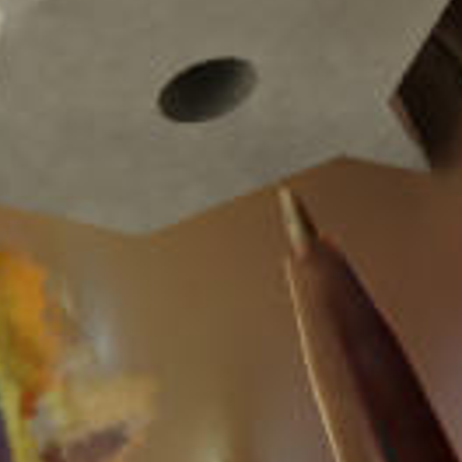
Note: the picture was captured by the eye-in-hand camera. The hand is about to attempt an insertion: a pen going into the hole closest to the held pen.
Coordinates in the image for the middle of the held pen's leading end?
(282, 180)
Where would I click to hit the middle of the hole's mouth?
(208, 91)
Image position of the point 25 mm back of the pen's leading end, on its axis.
(373, 403)
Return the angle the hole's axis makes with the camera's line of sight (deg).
58°
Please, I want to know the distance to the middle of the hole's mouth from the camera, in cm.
14.4 cm
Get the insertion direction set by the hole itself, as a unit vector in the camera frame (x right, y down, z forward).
[-0.37, -0.84, 0.40]
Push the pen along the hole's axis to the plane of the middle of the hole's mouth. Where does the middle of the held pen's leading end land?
(255, 116)
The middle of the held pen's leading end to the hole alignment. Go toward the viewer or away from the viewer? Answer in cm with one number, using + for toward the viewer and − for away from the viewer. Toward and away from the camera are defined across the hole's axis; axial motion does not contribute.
0.78
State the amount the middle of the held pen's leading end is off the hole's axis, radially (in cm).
0.85 cm
